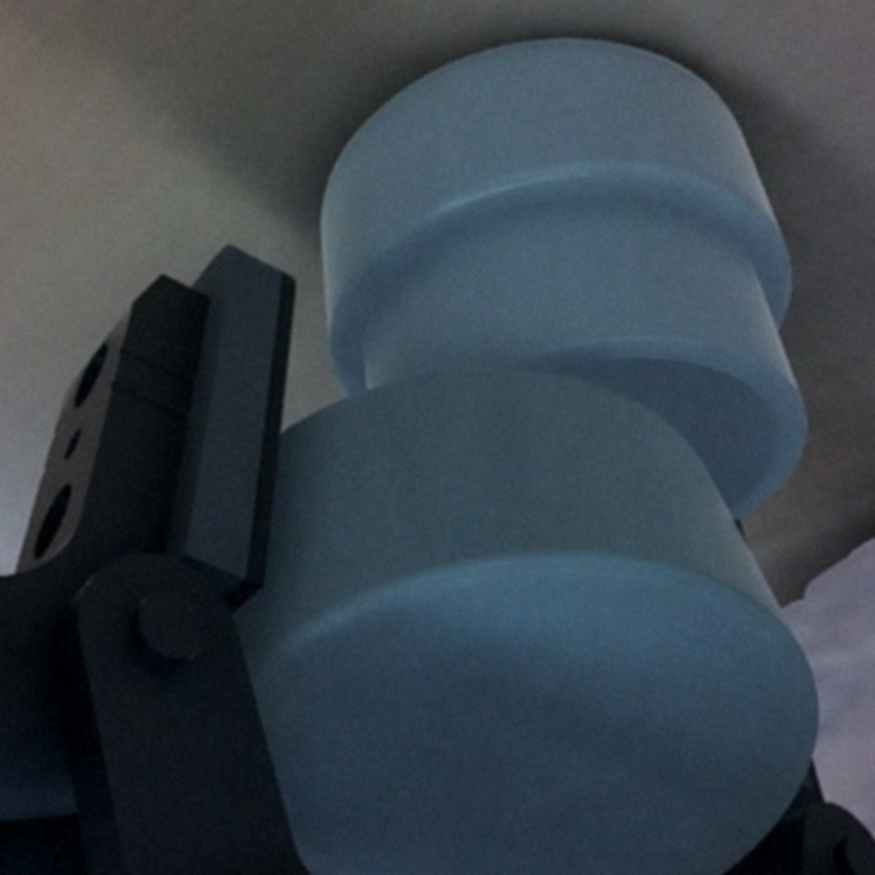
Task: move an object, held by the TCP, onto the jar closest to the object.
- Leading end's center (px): x=453, y=591
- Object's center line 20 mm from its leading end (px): x=496, y=765
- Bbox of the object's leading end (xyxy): [174, 367, 722, 766]
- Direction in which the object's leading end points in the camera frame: [-0.12, -0.57, 0.81]
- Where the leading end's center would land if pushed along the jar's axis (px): x=440, y=489
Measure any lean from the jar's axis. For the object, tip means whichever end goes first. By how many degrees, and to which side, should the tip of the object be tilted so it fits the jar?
6° to the right
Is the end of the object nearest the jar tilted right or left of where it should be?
left
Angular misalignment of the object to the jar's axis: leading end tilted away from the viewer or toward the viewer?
Away
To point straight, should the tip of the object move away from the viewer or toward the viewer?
toward
